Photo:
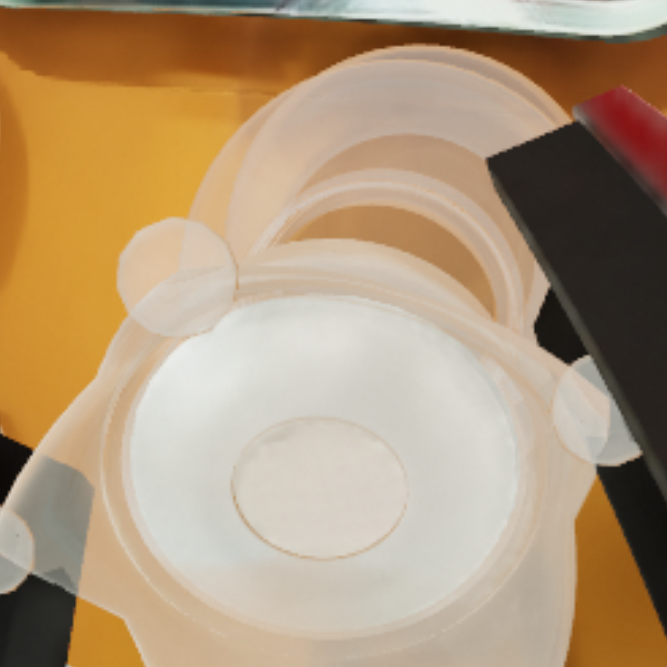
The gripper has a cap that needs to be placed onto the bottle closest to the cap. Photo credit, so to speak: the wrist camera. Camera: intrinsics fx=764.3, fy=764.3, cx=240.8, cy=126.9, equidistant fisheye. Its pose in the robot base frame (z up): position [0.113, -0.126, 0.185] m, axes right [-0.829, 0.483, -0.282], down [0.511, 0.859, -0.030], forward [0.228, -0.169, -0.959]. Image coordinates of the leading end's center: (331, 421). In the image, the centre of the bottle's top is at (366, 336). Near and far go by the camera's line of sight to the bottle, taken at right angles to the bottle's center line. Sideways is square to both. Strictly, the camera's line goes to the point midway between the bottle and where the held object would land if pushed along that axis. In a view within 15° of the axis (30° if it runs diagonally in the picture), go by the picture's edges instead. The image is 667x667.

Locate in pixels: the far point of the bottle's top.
(303, 455)
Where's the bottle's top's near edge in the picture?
(432, 202)
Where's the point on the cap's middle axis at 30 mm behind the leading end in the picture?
(298, 603)
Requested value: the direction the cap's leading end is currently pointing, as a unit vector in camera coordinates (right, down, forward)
[0.18, -0.06, 0.98]
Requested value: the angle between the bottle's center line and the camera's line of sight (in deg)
15 degrees
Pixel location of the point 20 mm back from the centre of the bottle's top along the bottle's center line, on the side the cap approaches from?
(341, 383)
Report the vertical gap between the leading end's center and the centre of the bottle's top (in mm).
18.7 mm
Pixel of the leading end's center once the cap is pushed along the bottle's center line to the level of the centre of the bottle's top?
(357, 371)
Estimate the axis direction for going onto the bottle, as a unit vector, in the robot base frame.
[0.00, 0.00, -1.00]
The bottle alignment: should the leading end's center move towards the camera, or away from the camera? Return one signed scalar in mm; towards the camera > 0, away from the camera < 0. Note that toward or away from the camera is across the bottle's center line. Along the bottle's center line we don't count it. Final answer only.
4.6
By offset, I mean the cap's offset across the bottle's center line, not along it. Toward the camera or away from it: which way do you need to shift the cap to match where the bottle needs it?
Toward
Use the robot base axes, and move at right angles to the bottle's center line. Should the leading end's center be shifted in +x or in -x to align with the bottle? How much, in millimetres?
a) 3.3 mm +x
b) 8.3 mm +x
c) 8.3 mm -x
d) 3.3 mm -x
d
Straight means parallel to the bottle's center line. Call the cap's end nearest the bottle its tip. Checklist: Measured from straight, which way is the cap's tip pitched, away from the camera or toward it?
The tip is pitched 2° toward the camera.
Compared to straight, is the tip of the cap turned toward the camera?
Yes
